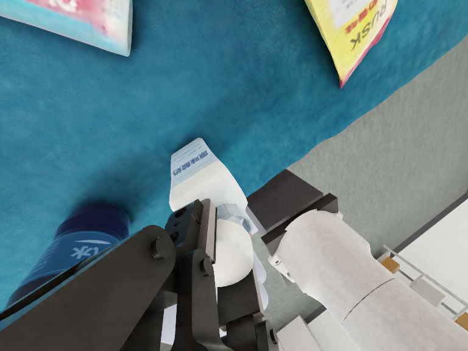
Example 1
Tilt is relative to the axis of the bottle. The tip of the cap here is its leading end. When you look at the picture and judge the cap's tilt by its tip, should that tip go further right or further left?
The tip should go further left.

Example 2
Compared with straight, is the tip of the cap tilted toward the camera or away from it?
The tip is tilted 7.2° away from the camera.

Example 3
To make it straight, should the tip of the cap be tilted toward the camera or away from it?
The tip should be tilted 7.2° toward the camera.

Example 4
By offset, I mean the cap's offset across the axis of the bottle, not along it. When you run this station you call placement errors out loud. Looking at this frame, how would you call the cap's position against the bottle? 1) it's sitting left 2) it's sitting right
1

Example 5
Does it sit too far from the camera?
No.
